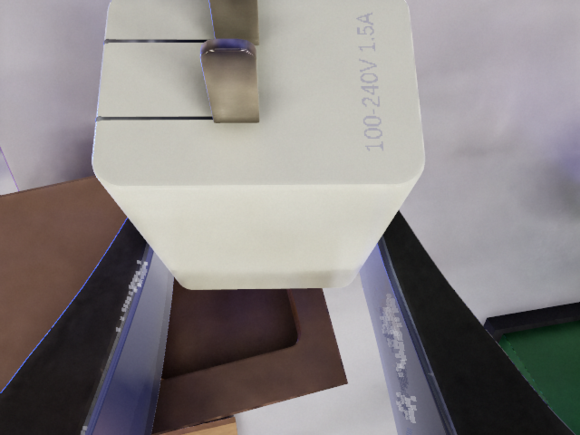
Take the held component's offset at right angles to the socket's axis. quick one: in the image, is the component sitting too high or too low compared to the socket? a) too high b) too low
a
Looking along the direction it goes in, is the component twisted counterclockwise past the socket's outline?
No.
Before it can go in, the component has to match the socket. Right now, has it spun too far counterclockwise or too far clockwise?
clockwise
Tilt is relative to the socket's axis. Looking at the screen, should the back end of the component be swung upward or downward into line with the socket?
downward
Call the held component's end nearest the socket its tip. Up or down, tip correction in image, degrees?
Up 2°
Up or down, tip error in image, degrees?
Down 2°
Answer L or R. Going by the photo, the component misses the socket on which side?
R
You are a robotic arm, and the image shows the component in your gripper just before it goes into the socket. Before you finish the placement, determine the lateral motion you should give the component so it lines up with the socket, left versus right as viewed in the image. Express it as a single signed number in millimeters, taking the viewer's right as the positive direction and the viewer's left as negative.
-14.1 mm
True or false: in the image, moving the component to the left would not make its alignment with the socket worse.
True
